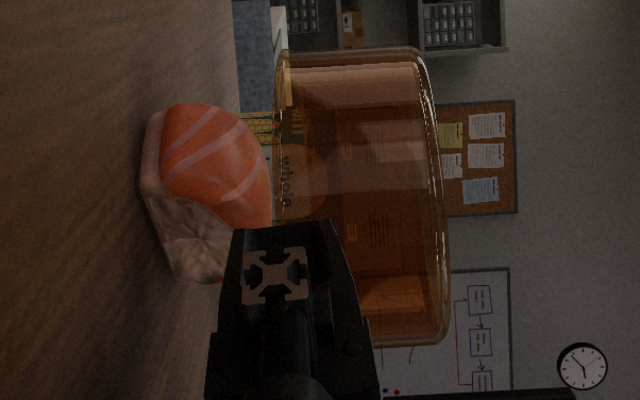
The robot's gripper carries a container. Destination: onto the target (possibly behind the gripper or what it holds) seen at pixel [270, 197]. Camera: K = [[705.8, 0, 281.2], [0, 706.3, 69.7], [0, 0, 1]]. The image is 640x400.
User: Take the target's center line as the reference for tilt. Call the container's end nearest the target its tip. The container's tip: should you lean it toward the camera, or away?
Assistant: toward
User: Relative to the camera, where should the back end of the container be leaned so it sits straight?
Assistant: Away from the camera
